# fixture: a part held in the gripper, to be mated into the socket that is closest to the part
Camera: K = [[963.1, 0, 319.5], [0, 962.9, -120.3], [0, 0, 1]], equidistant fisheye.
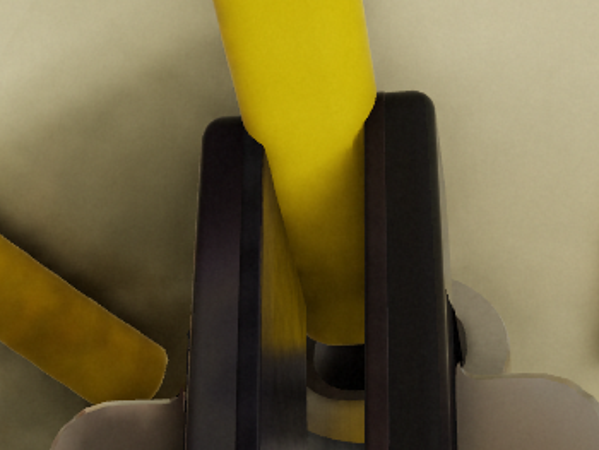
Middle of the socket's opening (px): [381, 349]

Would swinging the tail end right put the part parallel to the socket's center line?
Yes
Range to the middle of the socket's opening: 11.7 cm
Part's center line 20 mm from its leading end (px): [330, 203]
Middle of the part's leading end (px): [356, 324]

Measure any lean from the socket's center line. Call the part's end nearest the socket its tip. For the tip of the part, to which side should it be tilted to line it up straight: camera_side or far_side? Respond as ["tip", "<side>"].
["tip", "camera_side"]

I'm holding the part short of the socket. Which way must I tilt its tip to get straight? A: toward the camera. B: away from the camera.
A
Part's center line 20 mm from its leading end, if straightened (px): [333, 186]
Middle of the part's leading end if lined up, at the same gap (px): [377, 319]
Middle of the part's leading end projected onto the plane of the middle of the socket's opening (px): [361, 354]

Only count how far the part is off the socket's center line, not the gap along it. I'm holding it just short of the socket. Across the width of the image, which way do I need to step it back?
To the right.

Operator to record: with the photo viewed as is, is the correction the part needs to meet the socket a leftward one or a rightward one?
Rightward

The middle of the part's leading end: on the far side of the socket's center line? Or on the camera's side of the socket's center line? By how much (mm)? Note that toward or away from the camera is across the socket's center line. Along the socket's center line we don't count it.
0.4 mm to the camera's side

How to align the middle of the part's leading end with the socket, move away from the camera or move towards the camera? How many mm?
0.4 mm away
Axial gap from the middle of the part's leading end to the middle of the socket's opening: 5.1 mm
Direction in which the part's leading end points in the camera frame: [0.15, 0.89, 0.42]
